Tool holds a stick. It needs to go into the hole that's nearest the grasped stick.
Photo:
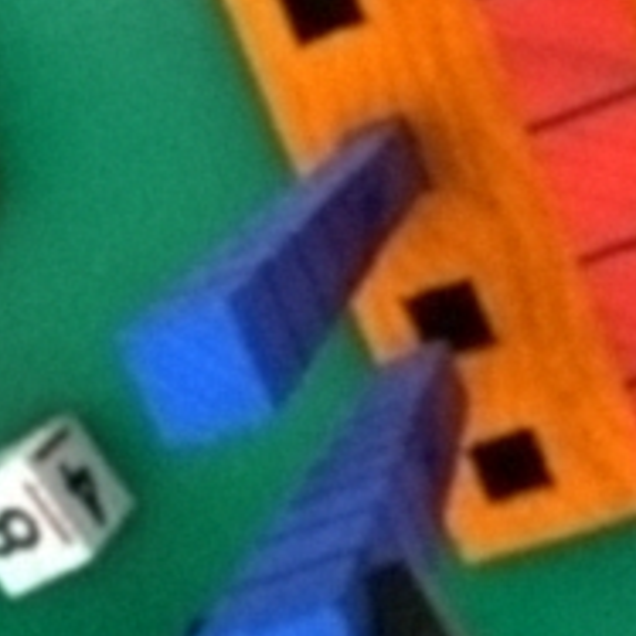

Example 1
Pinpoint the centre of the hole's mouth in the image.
[449, 321]
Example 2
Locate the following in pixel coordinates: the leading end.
[426, 381]
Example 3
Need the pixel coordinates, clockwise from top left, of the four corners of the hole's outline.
[399, 299], [471, 274], [500, 344], [428, 367]
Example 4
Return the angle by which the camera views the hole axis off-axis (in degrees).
21 deg
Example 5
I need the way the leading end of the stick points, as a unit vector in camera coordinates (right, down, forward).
[0.09, 0.02, 1.00]
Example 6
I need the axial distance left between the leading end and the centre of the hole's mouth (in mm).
16 mm
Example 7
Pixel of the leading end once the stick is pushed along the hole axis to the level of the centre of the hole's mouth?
[436, 353]
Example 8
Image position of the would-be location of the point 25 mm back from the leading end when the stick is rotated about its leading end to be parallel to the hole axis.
[406, 433]
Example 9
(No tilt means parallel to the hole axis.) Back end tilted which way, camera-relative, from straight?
Toward the camera.
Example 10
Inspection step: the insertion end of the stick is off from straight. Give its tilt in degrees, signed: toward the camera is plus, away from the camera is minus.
-12°
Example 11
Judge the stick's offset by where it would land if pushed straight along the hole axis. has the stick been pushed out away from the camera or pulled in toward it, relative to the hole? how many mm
pushed out away from the camera, 8 mm
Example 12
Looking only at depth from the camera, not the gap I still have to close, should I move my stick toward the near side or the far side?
Toward the near side.
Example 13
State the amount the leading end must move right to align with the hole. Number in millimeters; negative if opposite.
0
